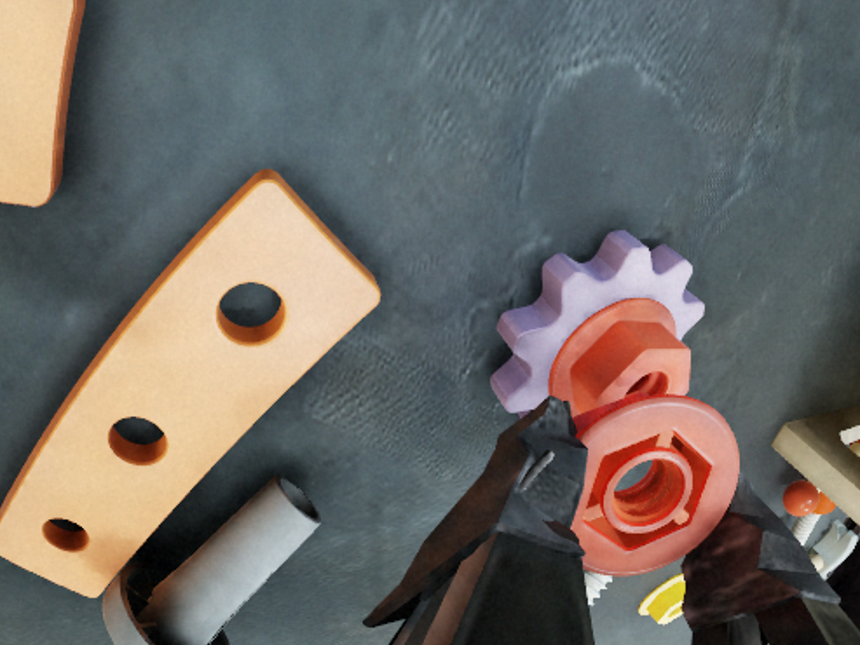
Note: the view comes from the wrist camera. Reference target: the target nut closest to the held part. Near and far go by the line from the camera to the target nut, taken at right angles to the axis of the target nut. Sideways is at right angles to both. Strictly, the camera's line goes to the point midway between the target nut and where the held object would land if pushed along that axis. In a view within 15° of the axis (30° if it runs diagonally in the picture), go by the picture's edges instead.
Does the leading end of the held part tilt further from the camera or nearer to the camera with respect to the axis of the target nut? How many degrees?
Further, 24 deg

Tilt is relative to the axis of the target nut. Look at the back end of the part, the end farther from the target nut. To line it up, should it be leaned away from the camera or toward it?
Away

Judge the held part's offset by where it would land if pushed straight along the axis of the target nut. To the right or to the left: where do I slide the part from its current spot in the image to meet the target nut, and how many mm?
To the right, 12.1 mm

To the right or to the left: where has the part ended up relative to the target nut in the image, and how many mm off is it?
To the left, 12.1 mm

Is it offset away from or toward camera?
Toward

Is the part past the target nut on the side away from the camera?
No

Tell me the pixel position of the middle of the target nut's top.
(645, 396)

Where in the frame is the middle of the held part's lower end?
(621, 460)

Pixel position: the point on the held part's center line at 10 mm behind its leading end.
(643, 487)

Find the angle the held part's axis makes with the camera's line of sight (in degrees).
37 deg

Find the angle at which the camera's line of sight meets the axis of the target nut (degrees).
57 deg

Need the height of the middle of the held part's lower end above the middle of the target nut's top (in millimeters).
15.4 mm

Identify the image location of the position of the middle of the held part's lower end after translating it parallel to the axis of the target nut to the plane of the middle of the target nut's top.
(577, 407)

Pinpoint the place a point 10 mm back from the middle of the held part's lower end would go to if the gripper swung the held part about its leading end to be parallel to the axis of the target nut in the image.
(653, 498)

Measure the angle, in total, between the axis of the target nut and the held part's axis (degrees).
24 deg
